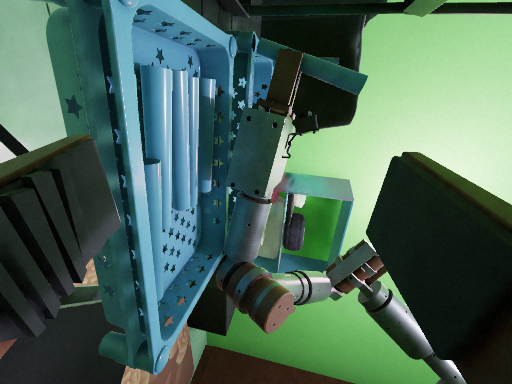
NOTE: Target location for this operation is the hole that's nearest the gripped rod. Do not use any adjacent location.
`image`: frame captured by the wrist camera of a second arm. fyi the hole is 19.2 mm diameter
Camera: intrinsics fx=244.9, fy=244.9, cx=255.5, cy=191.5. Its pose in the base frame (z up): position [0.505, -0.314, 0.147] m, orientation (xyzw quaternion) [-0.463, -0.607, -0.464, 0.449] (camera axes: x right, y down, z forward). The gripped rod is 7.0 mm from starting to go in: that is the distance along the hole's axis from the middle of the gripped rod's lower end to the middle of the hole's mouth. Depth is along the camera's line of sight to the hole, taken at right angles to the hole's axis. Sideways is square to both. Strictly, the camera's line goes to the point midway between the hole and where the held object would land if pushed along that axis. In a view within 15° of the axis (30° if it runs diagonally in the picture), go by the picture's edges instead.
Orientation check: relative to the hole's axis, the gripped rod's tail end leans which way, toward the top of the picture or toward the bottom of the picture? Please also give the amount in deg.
Down, 15.0 degrees

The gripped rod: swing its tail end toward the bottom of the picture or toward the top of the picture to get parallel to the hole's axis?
Up

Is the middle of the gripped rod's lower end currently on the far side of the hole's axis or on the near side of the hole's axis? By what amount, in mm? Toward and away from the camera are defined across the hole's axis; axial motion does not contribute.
Hard to tell from this view: somewhere between 22.0 mm to the near side and 1.0 mm to the far side. I'd look again from closer, or from another side.

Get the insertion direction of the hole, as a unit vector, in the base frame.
[0.00, 0.00, -1.00]

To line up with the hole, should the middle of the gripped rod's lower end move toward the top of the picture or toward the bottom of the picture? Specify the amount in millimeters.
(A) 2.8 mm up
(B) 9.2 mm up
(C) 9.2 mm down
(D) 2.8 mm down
A

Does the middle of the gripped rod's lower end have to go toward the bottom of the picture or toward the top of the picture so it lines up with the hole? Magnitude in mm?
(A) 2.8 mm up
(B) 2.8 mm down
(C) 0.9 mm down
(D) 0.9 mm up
A

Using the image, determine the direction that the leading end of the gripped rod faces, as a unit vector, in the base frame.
[-0.28, -0.07, -0.96]
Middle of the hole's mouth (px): (254, 42)
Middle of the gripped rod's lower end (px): (259, 45)
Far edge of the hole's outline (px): (255, 42)
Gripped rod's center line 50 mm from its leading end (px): (297, 60)
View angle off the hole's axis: 77.0 degrees
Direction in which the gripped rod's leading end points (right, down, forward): [-0.90, -0.42, 0.13]
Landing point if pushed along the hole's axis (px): (253, 45)
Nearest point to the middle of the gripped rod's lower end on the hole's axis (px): (259, 42)
